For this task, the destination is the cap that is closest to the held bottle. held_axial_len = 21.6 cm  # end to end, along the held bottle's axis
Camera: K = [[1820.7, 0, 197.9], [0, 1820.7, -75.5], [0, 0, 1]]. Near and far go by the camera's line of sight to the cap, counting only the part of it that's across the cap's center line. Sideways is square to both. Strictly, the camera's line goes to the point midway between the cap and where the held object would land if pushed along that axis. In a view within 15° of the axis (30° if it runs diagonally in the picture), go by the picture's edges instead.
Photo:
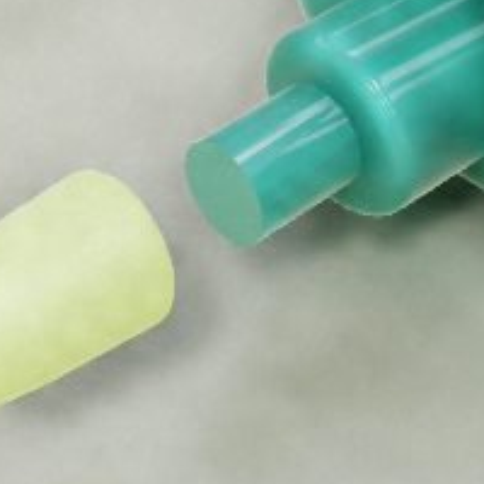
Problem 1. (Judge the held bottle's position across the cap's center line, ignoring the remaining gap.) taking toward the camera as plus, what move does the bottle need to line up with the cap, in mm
+1.6 mm
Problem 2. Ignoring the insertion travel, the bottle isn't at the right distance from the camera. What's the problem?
It's too far from the camera.
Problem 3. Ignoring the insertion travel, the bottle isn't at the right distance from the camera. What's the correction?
Bring it closer to the camera.
